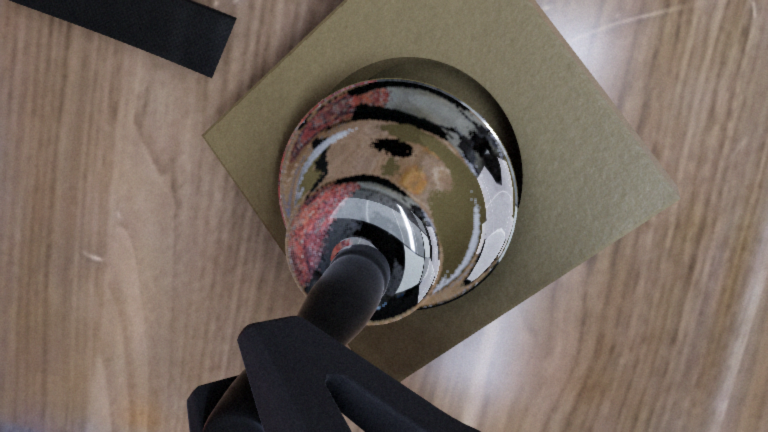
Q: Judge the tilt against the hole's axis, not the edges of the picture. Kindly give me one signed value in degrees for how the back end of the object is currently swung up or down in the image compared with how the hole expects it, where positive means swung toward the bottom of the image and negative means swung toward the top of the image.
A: +13°

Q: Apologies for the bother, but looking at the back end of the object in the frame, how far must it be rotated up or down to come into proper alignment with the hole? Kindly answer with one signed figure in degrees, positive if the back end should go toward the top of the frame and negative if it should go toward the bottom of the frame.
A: +13°

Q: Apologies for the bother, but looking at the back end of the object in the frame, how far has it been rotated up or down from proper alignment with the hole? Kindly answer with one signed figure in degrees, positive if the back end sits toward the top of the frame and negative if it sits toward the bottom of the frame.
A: -13°

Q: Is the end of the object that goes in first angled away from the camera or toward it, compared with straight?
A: away

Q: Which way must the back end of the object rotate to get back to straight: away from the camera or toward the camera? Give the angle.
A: Away from the camera, 4°

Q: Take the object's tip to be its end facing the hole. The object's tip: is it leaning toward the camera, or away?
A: away

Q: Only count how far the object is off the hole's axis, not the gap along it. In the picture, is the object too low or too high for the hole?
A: It's too low in the picture.
